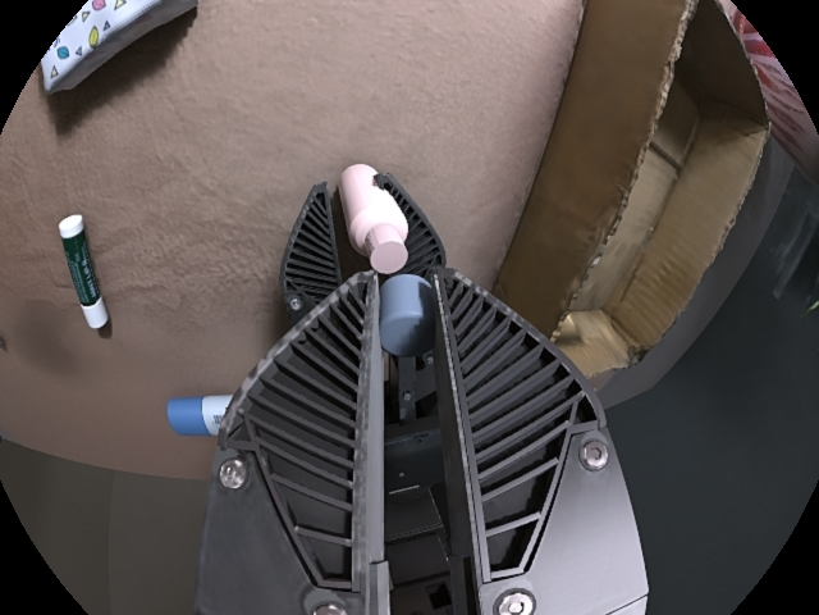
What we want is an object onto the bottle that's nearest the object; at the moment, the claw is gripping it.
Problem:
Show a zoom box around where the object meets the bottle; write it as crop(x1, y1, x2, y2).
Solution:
crop(300, 200, 460, 360)
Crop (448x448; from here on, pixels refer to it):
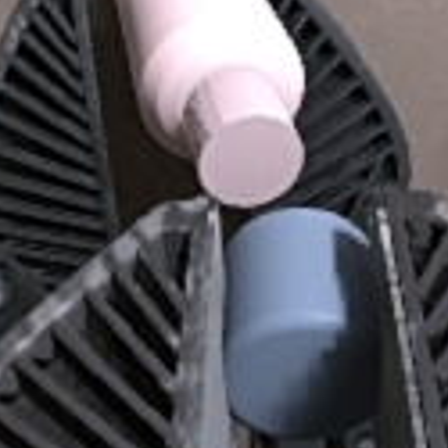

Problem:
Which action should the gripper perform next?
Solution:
Tilt the object's rear end 12 deg right and 5 deg to the far side, pivoting on its leading end. Move the object 0.002 m to the near side. Then push it straight on.

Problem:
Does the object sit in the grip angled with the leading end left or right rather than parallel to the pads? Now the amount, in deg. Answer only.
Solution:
0 deg

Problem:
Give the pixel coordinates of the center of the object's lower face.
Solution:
x=298, y=269

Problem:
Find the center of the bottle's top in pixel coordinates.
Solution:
x=251, y=162

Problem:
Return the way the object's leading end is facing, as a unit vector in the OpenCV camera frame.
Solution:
[-0.04, -0.66, 0.75]

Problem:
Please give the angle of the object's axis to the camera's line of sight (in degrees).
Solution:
39 deg

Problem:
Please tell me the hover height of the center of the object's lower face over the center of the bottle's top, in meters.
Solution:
0.016 m

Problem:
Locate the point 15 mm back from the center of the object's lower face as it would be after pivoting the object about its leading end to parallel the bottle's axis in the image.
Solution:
x=345, y=385

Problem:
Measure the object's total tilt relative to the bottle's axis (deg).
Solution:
13 deg
